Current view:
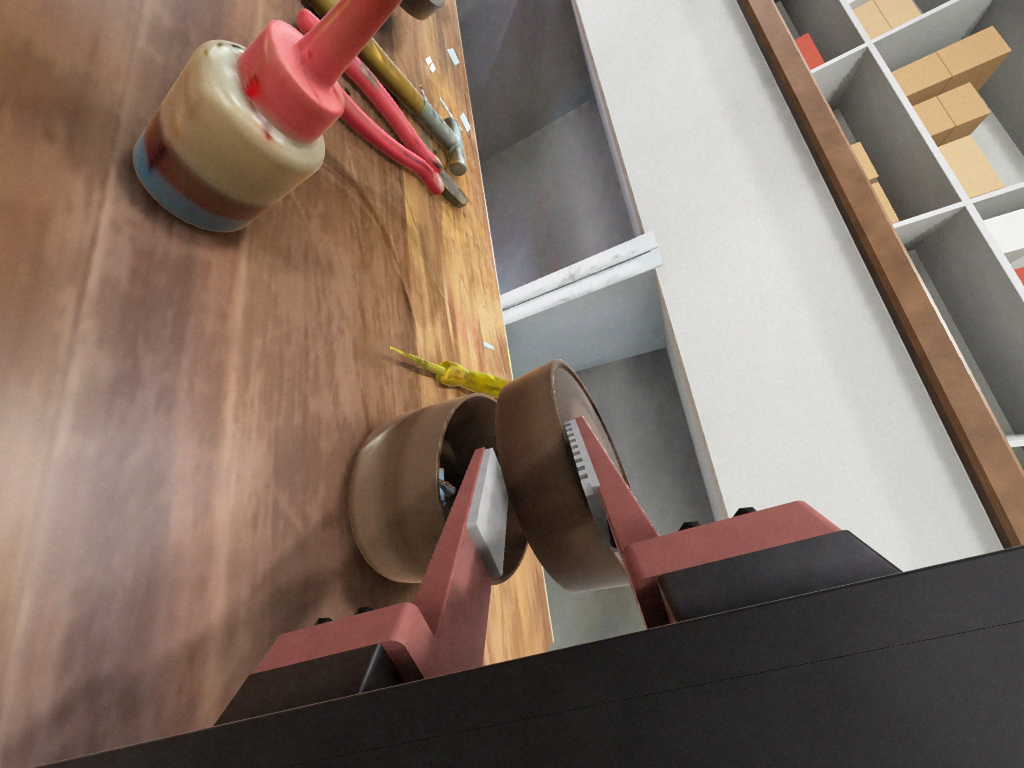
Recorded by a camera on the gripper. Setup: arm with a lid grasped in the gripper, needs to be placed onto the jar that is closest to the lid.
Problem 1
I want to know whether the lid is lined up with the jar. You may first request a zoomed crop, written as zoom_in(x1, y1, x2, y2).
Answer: zoom_in(270, 260, 690, 680)
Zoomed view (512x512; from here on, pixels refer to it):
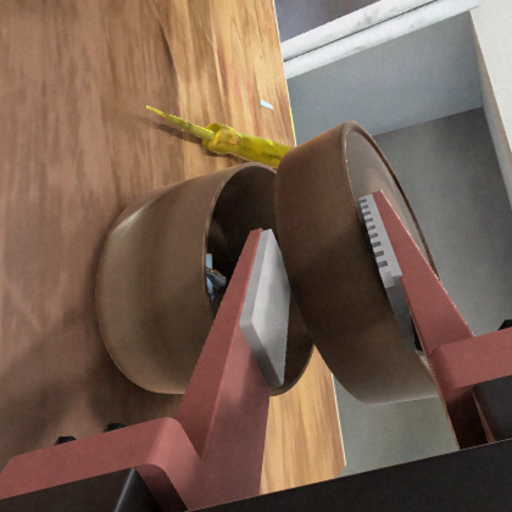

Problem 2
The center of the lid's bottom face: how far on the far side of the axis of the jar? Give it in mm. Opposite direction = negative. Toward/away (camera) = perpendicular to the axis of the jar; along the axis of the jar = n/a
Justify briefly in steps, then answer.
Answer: Leading end at [342, 261], jar at [274, 268]
Gap along the axis ≈ 34.3 mm
Pushed straight on, it lands at [268, 271]
Its miss has a component of 7.1 px nearer to the camera
Scale that way ≈ 1.16 px/mm
Offset = 7.1 / 1.16 = 6.1 mm
Final answer: -6.1

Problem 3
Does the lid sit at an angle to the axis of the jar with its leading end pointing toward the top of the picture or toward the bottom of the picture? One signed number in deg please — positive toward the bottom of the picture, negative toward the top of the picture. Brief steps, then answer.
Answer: Leading end at [342, 261]
10 mm back along its center line: [366, 253]
If it were straight, that would be at [367, 257]
The difference has a component of 4.5 px toward the top of the picture
At about 2.71 px/mm, that's 4.5 / 2.71 = 1.7 mm
Its back end leans asin(1.7 / 10) = 10° that way, so its leading end points toward the bottom of the picture
Final answer: 10

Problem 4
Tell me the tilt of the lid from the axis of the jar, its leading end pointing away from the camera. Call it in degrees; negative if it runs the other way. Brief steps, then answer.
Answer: If it were straight, the lid would be seen about 70° from end-on
It's seen about 70° from end-on
Its back end leans 70 - 70 = 0°
Final answer: 0
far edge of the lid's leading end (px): [376, 256]
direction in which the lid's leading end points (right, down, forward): [-0.85, 0.40, 0.35]
